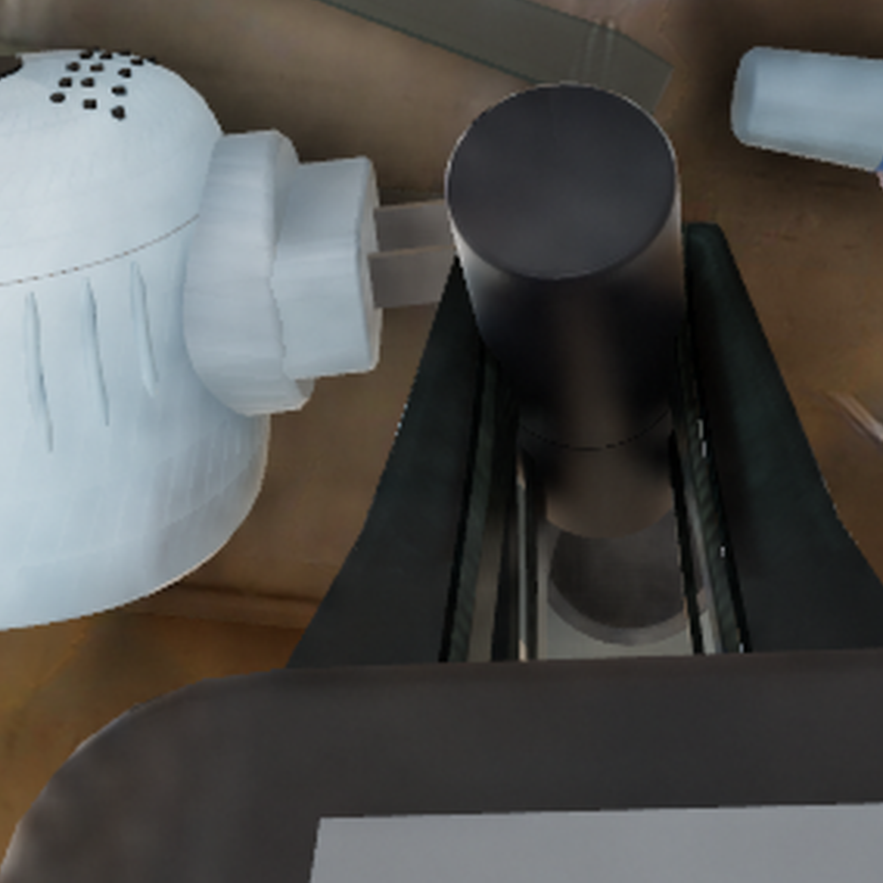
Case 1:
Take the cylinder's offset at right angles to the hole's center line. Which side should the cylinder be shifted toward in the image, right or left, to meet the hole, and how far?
Right, 1.3 mm
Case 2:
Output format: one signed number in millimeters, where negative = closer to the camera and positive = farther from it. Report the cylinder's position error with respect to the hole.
1.9
